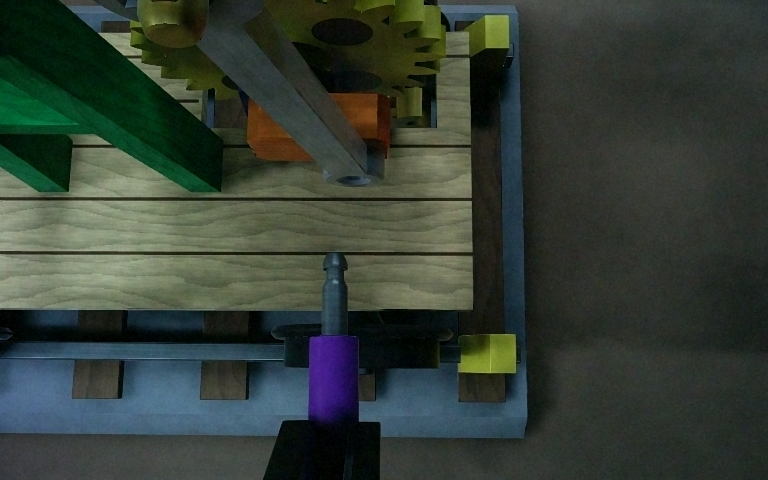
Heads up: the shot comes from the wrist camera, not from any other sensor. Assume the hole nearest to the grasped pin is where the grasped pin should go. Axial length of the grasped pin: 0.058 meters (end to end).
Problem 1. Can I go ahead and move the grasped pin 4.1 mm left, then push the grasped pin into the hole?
No. That move goes the wrong way. Tilt the grasped pin's tail end 5 degrees to the far side, pivoting on its leading end. Shift the grasped pin 4.1 mm right. Then guide it straight in.

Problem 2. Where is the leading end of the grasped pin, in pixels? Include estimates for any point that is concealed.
[335, 254]

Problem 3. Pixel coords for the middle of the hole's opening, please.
[353, 180]

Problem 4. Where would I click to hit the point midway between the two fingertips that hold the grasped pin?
[333, 464]

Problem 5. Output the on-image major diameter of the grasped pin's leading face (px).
22 px

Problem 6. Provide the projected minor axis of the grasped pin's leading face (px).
5 px

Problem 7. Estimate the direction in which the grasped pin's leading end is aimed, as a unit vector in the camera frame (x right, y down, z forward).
[-0.01, -0.97, 0.24]

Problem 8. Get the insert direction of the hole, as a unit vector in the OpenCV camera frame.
[0.00, -0.99, 0.15]

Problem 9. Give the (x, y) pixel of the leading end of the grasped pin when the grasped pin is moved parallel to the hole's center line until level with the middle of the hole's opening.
[336, 179]

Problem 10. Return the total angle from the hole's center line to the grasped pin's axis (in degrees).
5 degrees
